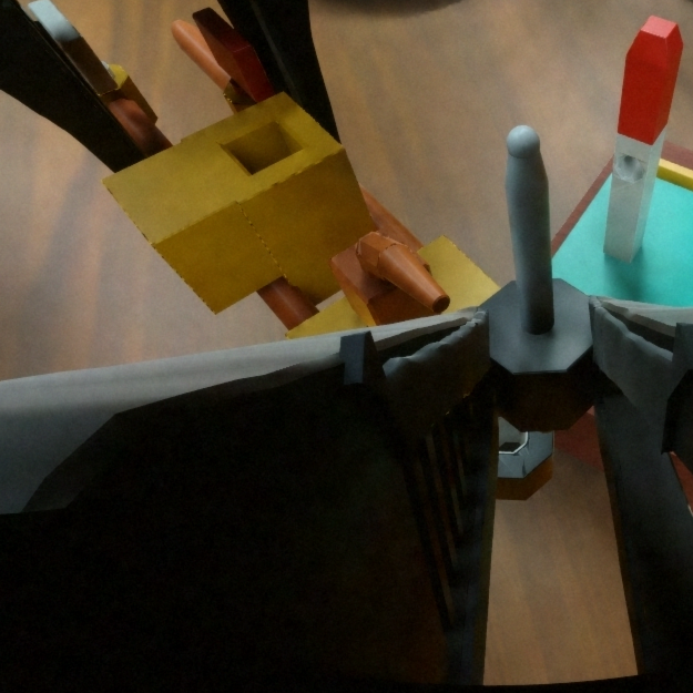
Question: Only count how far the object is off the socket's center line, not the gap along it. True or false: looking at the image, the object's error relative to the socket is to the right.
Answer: True
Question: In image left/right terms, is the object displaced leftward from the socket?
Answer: No
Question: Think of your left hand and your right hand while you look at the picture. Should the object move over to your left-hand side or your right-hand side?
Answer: It should move over to the left-hand side.
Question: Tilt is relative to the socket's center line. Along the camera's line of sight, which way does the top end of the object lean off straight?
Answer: Away from the camera
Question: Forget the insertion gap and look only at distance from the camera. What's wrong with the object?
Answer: Too close to the camera.
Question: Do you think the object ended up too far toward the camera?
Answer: Yes
